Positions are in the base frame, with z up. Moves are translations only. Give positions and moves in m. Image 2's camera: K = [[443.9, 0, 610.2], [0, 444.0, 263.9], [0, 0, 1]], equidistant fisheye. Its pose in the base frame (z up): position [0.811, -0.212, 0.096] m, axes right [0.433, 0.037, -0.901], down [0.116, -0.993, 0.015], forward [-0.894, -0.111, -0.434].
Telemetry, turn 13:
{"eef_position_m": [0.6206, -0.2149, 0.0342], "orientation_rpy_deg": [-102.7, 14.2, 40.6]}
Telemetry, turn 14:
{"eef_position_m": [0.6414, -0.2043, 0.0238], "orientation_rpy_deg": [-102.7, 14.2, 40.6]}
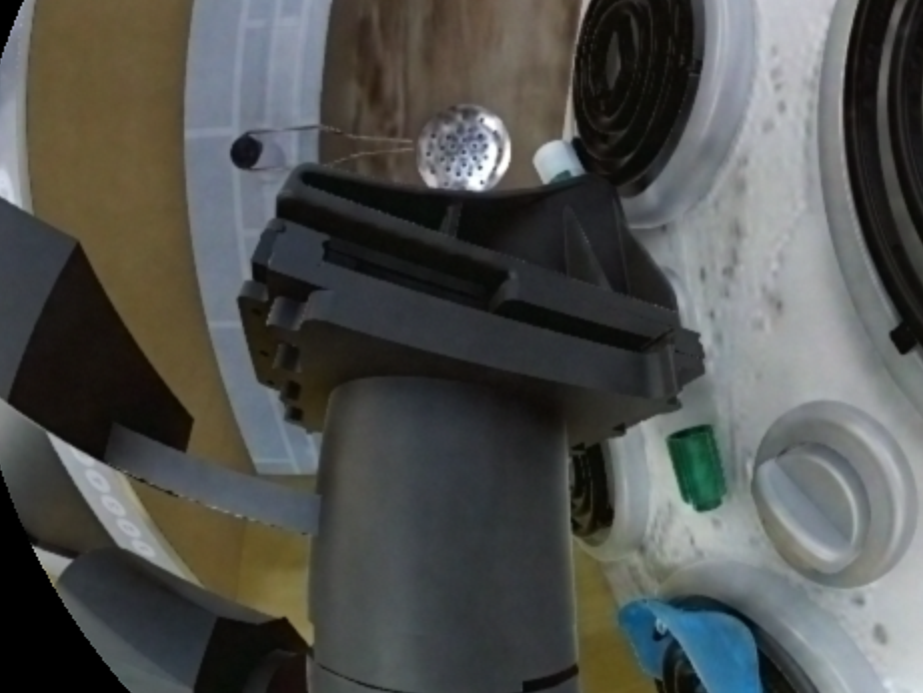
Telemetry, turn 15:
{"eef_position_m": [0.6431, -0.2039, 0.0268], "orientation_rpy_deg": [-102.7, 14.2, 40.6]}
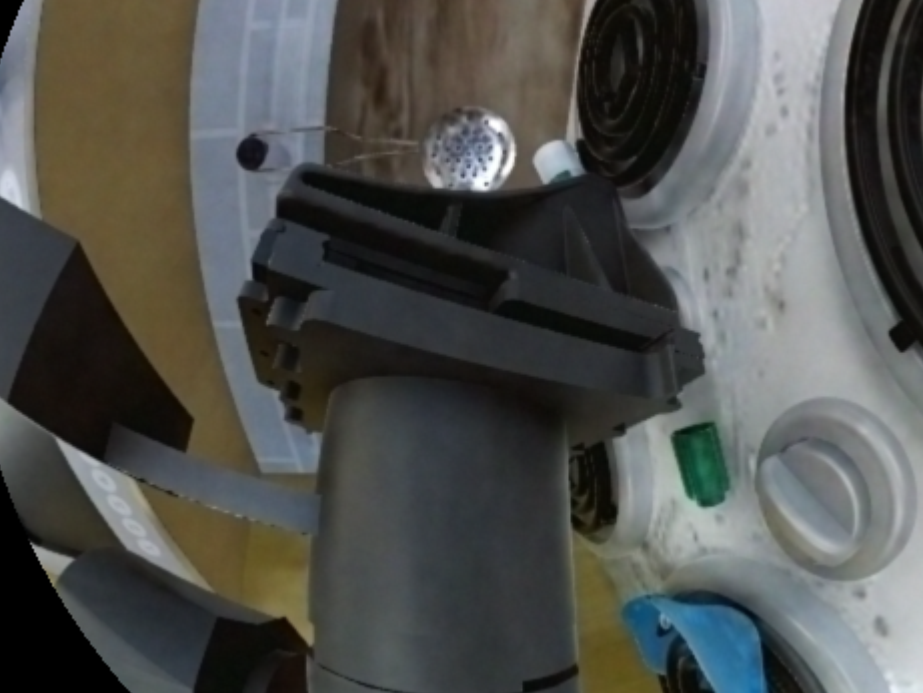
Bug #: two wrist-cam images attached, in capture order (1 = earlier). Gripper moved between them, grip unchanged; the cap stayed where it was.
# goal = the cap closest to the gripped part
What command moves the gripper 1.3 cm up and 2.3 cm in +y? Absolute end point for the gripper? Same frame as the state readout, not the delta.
[0.6431, -0.1809, 0.0398]
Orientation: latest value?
[-102.7, 14.2, 40.6]
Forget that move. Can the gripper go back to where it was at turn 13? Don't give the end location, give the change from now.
[-0.0225, -0.0110, 0.0074]
